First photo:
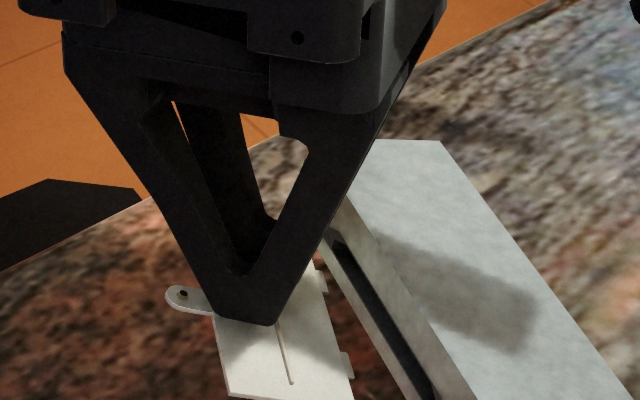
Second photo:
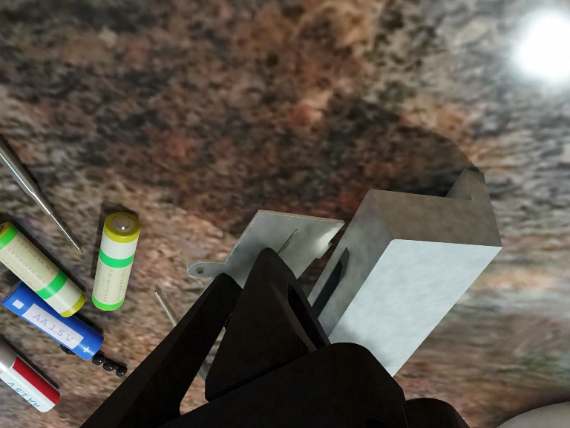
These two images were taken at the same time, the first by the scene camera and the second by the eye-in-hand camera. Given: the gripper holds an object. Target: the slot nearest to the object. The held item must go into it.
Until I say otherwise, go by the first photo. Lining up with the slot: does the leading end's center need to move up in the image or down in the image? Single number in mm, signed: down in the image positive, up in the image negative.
-1
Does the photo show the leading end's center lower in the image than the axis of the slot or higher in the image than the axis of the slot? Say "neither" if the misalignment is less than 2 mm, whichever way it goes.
neither
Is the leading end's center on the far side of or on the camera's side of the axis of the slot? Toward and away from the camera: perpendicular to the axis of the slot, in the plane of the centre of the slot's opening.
Far side
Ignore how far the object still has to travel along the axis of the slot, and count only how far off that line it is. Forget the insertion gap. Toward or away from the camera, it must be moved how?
Toward the camera
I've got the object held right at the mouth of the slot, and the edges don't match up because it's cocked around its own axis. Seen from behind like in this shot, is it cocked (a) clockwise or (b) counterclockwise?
a
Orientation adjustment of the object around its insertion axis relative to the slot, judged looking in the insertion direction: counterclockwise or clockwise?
counterclockwise
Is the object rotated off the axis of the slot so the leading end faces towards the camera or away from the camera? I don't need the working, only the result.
Towards
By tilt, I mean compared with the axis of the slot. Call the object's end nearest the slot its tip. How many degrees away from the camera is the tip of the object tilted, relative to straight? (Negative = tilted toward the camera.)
-2.4°
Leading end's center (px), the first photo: [337, 323]
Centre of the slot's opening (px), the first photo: [382, 319]
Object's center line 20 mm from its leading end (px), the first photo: [261, 310]
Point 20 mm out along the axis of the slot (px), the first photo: [305, 321]
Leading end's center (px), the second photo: [304, 274]
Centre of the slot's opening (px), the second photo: [309, 320]
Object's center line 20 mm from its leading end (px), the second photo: [255, 271]
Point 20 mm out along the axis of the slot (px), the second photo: [256, 320]
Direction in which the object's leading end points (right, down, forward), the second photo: [0.84, 0.11, 0.54]
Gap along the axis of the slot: 3 mm
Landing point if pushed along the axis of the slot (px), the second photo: [313, 275]
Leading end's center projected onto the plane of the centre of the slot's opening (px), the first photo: [349, 322]
